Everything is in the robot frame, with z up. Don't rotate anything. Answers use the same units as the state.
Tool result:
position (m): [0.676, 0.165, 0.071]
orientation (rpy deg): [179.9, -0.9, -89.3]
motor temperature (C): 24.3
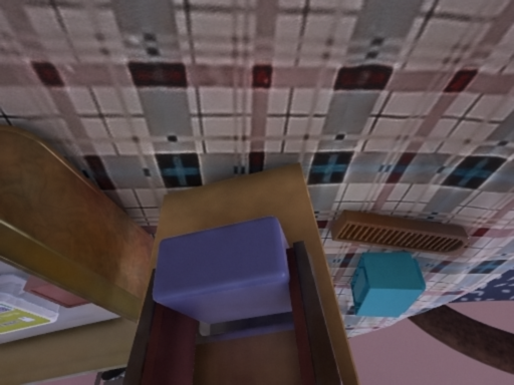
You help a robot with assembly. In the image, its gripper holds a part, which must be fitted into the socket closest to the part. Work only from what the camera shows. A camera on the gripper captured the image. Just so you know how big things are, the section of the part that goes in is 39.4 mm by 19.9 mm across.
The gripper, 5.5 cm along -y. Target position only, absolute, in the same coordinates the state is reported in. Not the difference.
[0.676, 0.110, 0.071]
